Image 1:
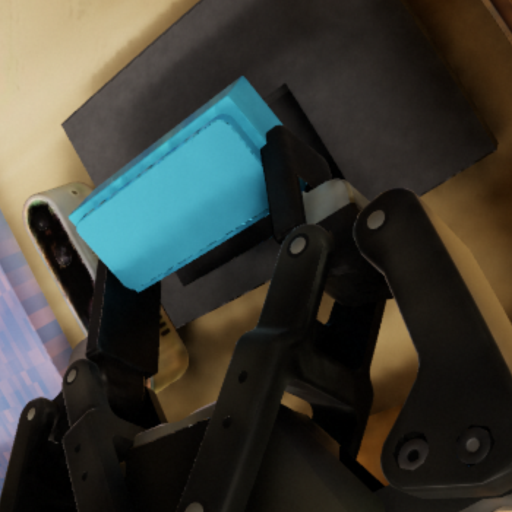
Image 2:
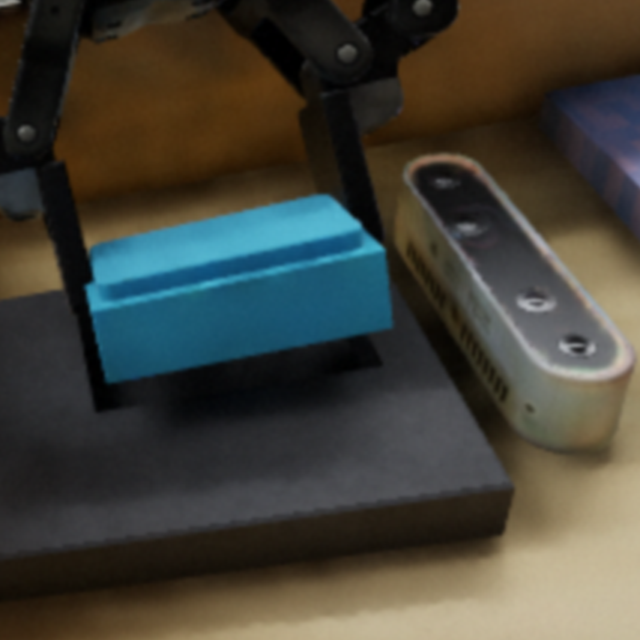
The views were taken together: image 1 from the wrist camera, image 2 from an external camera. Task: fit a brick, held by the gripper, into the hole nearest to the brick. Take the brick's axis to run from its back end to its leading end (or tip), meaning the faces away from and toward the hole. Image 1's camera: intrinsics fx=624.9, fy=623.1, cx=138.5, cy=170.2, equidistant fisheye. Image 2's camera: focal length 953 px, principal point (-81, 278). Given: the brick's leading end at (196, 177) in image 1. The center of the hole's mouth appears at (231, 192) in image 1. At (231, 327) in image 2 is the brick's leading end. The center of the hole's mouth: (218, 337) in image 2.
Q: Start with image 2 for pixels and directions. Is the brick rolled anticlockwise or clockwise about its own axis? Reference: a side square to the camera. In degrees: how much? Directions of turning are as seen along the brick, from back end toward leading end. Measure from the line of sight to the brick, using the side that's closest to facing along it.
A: anticlockwise, 8°
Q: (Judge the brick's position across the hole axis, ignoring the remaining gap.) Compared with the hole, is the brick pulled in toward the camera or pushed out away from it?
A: Pulled in
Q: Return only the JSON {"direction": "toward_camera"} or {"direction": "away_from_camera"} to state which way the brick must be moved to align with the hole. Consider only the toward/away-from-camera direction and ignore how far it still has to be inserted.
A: {"direction": "away_from_camera"}
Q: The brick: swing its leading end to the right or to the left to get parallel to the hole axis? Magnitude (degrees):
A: left, 6°
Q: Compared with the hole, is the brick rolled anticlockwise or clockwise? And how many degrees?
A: 0°
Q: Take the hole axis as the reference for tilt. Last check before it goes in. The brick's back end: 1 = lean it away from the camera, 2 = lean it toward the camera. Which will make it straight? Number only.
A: 2
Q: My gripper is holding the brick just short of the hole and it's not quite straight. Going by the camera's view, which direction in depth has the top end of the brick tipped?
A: Away from the camera
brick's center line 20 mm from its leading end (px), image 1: (175, 207)
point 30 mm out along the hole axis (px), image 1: (183, 212)
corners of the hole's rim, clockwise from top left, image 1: (130, 195), (285, 82), (351, 189), (183, 287)
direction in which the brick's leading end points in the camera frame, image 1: [0.35, -0.40, 0.85]
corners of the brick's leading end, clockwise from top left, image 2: (94, 326), (345, 275), (393, 328), (107, 384)
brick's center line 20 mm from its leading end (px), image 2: (218, 252)
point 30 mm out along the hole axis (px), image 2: (212, 249)
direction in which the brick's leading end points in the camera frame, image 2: [0.26, 0.90, 0.34]
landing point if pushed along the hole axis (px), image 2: (232, 360)
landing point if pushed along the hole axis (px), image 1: (214, 171)
